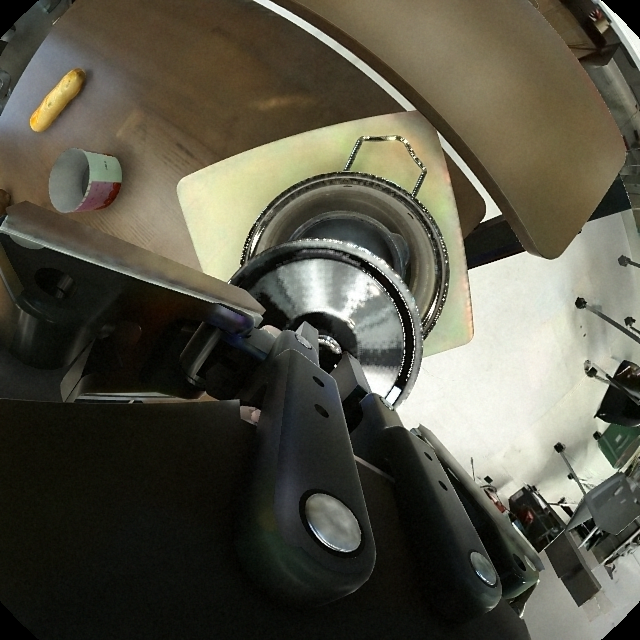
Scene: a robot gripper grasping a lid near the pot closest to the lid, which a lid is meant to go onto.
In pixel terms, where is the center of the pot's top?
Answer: [348, 282]
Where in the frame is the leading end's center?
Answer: [317, 350]
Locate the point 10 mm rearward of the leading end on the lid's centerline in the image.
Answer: [319, 356]
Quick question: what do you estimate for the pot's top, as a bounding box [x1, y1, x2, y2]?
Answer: [239, 170, 449, 378]
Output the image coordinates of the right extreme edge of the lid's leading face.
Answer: [408, 333]
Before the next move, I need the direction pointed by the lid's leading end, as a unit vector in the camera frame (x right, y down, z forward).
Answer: [-0.09, -0.12, 0.99]
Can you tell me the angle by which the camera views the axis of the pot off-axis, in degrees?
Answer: 14.6
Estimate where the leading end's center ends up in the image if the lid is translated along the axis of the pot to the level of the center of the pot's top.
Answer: [317, 338]
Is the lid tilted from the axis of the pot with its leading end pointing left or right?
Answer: left
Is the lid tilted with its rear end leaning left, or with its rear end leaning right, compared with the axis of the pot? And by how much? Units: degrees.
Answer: 6.8° right
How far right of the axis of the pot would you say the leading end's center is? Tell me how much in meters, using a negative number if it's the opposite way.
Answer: -0.018
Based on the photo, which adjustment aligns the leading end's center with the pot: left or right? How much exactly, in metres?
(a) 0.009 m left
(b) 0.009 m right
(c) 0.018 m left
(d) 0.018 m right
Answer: d
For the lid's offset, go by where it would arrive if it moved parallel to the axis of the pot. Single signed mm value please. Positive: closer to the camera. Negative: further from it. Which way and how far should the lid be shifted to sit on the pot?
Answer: 25
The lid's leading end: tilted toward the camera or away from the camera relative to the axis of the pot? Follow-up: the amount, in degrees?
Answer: 12.7° away
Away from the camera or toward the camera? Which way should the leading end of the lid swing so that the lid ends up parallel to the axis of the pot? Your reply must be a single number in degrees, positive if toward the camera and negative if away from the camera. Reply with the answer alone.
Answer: 12.7
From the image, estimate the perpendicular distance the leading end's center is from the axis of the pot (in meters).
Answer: 0.031
